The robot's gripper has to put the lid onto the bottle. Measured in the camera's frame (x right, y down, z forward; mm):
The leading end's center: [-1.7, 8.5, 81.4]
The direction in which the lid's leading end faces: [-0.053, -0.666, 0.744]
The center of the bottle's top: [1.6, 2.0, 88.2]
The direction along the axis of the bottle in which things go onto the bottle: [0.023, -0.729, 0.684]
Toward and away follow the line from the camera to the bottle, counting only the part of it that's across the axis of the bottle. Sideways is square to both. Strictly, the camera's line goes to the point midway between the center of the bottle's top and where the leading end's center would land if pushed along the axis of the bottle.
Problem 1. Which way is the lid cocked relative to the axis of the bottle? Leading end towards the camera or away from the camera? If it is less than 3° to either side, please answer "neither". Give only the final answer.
Away

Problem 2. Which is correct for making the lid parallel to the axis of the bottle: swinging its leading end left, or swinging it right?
Right

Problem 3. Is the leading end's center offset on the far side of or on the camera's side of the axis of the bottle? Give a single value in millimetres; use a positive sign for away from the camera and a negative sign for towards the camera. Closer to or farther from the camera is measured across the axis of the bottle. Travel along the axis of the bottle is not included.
-0.5

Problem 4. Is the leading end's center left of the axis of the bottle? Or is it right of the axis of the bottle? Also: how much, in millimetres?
Left, 3.1 mm
